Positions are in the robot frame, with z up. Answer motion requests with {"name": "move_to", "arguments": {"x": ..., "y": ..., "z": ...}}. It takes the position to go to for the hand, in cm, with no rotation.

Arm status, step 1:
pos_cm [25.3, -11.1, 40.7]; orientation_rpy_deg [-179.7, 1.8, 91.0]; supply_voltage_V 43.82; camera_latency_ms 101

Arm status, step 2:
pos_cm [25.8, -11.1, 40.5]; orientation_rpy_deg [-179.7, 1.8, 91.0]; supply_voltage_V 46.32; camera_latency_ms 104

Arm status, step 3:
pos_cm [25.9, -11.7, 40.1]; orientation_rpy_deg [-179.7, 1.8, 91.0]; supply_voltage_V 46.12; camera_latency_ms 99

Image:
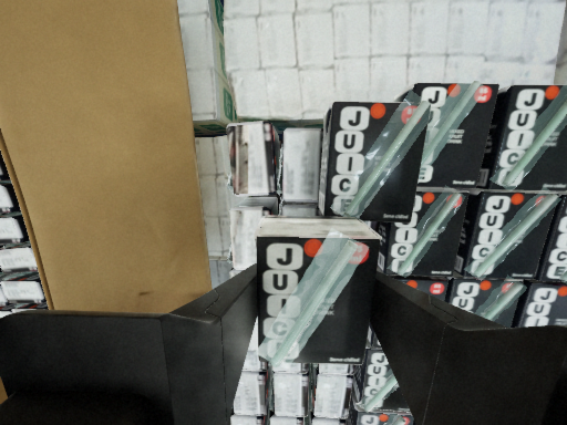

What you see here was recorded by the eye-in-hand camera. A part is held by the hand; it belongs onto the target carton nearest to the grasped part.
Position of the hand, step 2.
[25.8, -11.1, 40.5]
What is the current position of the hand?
[25.9, -11.7, 40.1]
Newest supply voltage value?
46.12 V
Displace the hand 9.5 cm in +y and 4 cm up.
{"name": "move_to", "arguments": {"x": 25.9, "y": -2.2, "z": 44.1}}
